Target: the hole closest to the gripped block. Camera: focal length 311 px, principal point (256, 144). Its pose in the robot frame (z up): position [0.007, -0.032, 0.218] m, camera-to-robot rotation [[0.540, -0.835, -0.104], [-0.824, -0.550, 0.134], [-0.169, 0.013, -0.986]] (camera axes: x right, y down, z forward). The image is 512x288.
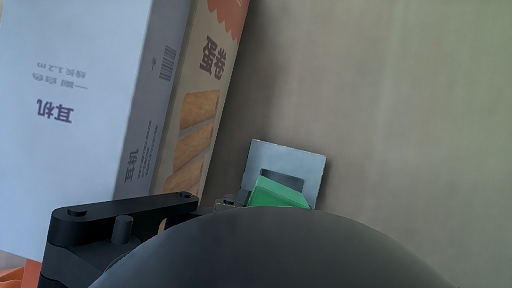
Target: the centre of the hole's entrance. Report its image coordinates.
(275, 203)

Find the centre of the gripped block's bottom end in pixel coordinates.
(268, 213)

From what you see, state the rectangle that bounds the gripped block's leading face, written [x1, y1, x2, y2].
[233, 174, 303, 252]

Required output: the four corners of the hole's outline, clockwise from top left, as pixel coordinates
(261, 168), (304, 179), (290, 238), (247, 226)

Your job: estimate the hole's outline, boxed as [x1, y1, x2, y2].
[247, 168, 304, 238]

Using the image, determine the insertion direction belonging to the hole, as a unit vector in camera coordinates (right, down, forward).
[0.17, -0.01, 0.99]

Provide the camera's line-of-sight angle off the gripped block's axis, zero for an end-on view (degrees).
14

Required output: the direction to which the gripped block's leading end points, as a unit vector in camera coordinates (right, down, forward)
[0.04, -0.03, 1.00]

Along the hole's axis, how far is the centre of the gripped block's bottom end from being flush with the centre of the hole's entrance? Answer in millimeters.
Hard to tell when looking along the axis: probably 14 to 36 mm. A side view would help.

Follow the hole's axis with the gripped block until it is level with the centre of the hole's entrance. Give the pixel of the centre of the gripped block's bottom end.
(271, 206)

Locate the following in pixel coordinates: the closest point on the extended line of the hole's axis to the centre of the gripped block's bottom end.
(272, 209)

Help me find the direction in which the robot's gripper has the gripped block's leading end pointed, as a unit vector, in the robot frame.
[-0.06, 0.12, -0.99]

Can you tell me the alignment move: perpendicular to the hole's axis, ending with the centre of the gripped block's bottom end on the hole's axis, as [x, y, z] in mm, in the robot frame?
[3.4, -0.7, 0.0]

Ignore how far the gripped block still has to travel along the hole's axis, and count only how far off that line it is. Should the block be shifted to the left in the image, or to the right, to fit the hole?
It should be shifted to the right.

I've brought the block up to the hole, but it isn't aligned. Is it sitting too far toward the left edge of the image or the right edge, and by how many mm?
The left edge, 2.4 mm

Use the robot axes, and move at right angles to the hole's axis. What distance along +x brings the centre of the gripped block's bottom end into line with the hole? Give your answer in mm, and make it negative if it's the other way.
3.4

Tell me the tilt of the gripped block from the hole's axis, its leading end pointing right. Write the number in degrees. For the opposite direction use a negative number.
-7

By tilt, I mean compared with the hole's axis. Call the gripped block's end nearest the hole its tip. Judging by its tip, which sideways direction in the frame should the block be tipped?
Right

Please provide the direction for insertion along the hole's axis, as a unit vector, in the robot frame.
[0.00, 0.00, -1.00]

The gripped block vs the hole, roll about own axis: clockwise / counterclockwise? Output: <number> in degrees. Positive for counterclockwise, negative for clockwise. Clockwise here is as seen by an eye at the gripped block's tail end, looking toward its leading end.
-10

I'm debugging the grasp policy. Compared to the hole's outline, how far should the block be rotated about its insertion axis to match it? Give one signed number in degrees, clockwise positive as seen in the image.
-10°

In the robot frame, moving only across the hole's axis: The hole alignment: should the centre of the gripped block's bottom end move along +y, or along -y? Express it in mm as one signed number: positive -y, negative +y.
0.7

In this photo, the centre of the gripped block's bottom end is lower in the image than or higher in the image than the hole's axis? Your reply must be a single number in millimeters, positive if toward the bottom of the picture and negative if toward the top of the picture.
2.4

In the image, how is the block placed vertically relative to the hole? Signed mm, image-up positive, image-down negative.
-2.4 mm
